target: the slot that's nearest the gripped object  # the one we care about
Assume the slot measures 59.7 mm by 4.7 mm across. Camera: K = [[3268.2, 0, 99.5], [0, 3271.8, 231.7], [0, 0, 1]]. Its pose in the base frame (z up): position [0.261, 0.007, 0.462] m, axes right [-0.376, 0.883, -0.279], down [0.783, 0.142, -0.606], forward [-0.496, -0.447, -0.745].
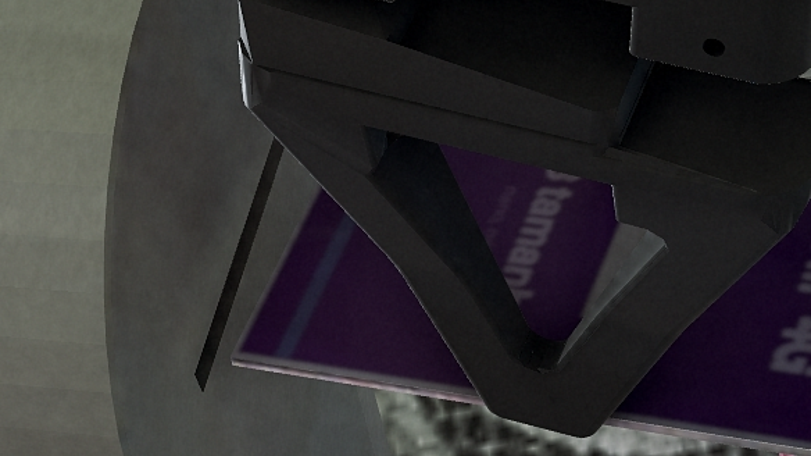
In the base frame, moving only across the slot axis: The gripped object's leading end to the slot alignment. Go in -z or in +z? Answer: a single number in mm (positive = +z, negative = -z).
-1.4

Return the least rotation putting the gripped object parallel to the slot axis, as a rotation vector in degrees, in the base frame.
[2, 0, 3]

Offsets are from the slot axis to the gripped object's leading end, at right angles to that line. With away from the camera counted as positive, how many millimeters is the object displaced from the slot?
-2.1 mm

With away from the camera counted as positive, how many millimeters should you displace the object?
2.1 mm

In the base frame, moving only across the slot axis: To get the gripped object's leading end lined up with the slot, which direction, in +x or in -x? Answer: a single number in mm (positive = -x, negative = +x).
1.7

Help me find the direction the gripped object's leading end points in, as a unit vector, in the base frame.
[0.04, -1.00, 0.03]

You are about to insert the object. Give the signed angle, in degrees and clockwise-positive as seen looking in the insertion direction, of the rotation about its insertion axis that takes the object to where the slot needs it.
-9.5°

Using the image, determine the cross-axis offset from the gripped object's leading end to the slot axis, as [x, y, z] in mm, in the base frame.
[-1.7, -0.2, -1.4]

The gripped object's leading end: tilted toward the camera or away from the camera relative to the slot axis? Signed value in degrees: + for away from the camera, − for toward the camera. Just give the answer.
0.5

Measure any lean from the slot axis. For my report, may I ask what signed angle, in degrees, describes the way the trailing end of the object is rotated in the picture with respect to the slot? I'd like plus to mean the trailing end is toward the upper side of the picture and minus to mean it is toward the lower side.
-3.9°

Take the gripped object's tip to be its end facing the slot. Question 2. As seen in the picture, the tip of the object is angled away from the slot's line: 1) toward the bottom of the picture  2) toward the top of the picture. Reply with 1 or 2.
2
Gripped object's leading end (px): (300, 223)
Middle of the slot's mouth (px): (254, 217)
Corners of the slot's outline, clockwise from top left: (302, 50), (310, 70), (203, 393), (194, 373)
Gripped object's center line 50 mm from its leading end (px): (637, 271)
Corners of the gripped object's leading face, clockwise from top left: (363, 93), (365, 102), (232, 364), (230, 355)
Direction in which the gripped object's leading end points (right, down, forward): [-0.91, -0.13, 0.40]
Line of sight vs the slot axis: 69.4 degrees
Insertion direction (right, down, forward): [-0.92, -0.06, 0.40]
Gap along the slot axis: 7.9 mm
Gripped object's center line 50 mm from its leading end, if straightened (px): (640, 246)
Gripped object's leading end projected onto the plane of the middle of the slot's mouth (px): (249, 220)
